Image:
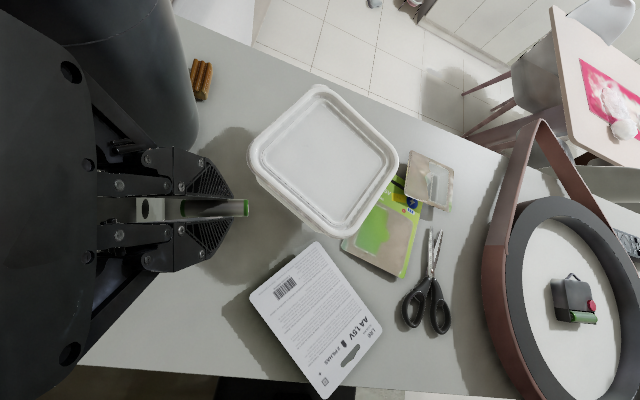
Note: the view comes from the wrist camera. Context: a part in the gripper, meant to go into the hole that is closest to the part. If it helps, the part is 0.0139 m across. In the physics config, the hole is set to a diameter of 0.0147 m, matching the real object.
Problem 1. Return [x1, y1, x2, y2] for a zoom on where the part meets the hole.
[110, 140, 270, 300]
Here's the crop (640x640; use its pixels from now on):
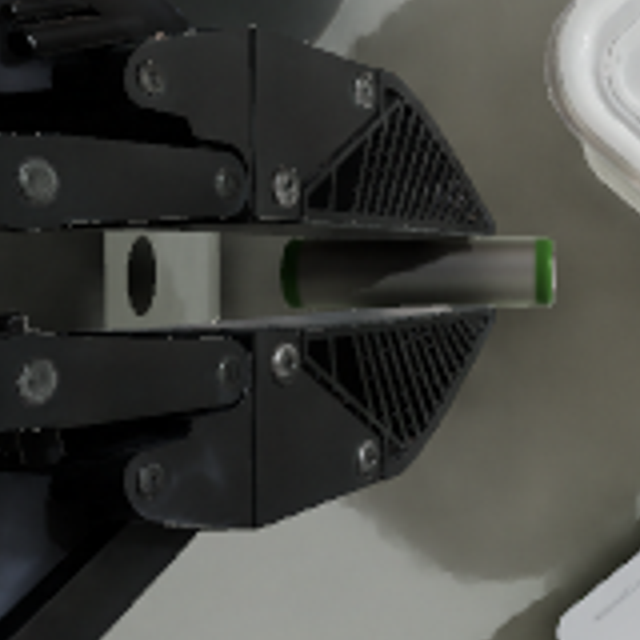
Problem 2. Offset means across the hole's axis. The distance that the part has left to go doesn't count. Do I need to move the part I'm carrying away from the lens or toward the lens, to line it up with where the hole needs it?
I need to move it toward the lens.
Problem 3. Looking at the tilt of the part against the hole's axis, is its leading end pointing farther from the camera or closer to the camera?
Farther
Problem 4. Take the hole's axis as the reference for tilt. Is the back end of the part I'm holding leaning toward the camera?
Yes.
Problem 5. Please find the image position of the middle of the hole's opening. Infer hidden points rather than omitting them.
(142, 275)
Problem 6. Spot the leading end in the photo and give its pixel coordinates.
(283, 273)
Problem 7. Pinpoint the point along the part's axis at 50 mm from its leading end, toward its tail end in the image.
(552, 271)
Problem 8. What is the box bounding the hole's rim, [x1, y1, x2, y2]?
[126, 235, 156, 316]
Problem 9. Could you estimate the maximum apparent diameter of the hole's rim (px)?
82 px
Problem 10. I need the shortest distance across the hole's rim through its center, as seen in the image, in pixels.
29 px
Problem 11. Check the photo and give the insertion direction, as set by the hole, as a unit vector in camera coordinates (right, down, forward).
[-0.94, -0.01, -0.33]
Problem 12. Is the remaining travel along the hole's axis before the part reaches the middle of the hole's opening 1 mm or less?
No
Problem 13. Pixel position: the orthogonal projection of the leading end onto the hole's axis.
(278, 275)
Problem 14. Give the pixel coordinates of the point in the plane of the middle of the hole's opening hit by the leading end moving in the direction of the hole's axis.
(151, 274)
